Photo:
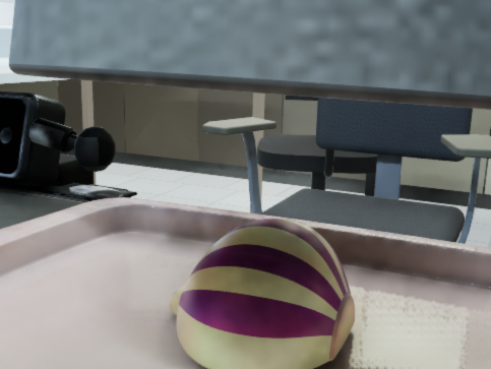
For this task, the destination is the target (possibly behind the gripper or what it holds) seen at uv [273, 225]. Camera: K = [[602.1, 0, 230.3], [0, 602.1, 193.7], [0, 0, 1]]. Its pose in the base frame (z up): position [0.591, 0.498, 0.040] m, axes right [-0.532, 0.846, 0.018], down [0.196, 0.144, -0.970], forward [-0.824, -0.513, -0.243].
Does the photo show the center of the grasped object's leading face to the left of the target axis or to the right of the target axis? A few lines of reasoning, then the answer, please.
Bottom at (283, 95), target at (273, 225)
Gap along the axis ≈ 33.1 mm
Pushed straight on, it lands at (278, 226)
Its miss has a component of 5.1 px to the right
Scale that way ≈ 3.91 px/mm
Offset = 5.1 / 3.91 = 1.3 mm
Final answer: Right

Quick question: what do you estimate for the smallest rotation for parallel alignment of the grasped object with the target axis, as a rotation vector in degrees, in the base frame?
[0, 5, 0]

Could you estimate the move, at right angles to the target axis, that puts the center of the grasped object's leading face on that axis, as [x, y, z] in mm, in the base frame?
[-0.6, -1.8, 0.0]

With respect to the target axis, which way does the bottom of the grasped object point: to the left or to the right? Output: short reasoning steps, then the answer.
Bottom at (283, 95)
10 mm back along its center line: (287, 53)
If it were straight, that would be at (285, 53)
The difference has a component of 1.8 px to the right
At about 4.21 px/mm, that's 1.8 / 4.21 = 0.4 mm
Its top leans asin(0.4 / 10) = 2° that way, so its bottom points to the left
Final answer: Left

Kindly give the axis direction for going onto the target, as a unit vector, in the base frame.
[0.00, 0.00, -1.00]

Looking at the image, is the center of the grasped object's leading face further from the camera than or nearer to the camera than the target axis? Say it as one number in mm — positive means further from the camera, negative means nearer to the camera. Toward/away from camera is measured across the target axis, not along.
-1.3

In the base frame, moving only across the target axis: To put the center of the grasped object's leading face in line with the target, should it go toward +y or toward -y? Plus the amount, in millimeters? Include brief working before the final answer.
Move to the right ≈ -1.3 mm, along [-0.46, 0.89, 0.00]
Move further from the camera ≈ 1.3 mm, along [-0.89, -0.46, 0.00]
y: -1.3 × 0.89 + 1.3 × -0.46 = -1.8 mm
Final answer: -y, 1.8 mm

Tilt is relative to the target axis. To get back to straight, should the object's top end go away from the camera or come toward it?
Toward
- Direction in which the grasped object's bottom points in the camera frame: [-0.07, 0.98, 0.17]
